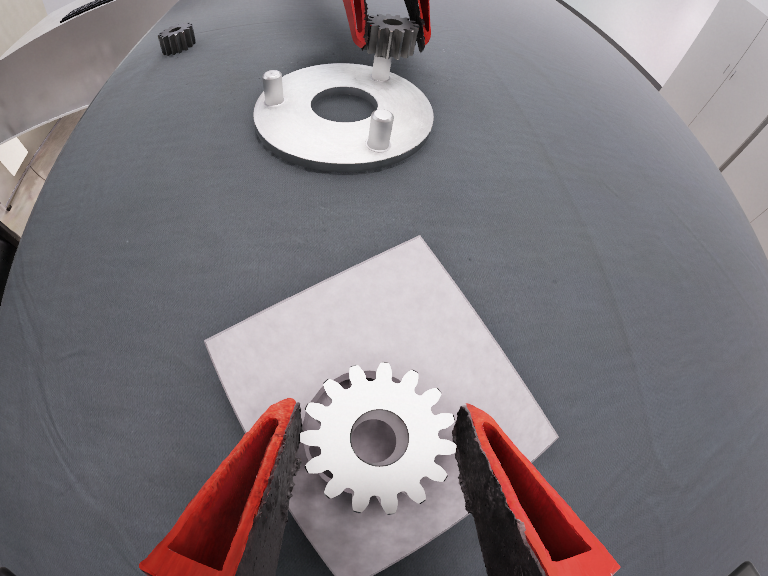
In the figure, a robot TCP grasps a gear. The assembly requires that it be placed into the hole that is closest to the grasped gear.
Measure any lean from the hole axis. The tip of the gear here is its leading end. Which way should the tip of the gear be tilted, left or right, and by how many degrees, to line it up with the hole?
Left, 2 degrees
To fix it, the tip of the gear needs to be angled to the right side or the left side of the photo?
It needs to be angled to the left side.
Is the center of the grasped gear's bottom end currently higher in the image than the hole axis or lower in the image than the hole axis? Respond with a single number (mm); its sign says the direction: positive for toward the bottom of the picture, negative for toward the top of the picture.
2.9
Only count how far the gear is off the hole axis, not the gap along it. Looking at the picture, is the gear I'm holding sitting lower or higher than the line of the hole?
lower
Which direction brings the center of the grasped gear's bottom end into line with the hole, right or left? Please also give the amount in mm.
Left, 1.9 mm
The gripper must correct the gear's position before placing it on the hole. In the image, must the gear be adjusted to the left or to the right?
To the left
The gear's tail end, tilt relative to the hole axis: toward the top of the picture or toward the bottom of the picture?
Up
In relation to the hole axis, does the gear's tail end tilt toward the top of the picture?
Yes
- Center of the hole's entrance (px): (366, 432)
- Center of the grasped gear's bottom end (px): (373, 441)
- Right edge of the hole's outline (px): (430, 432)
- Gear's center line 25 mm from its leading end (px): (379, 437)
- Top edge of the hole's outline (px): (367, 370)
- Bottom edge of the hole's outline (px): (366, 495)
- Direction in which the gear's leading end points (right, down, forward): [-0.09, 0.46, 0.88]
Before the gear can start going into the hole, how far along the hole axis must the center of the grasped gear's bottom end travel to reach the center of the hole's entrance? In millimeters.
Hard to tell from nearly end-on: about 0 to 11 mm. A look from the side would help.
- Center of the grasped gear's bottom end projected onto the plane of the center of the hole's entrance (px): (372, 440)
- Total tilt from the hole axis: 3 degrees
